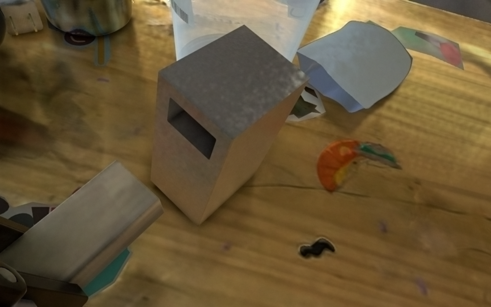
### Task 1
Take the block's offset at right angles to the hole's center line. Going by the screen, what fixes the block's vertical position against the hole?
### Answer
Bring it higher

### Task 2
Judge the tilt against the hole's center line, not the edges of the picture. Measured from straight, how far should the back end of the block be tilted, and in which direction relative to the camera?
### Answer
8°, toward the camera

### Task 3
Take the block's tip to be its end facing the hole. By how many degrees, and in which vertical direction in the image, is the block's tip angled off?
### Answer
5° up

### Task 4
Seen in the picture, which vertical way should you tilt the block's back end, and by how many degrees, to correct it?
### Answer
Up, 5°

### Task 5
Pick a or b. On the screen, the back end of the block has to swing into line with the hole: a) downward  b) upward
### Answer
b

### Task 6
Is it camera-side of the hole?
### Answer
No.

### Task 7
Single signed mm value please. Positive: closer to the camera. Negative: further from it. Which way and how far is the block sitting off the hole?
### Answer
-13.2
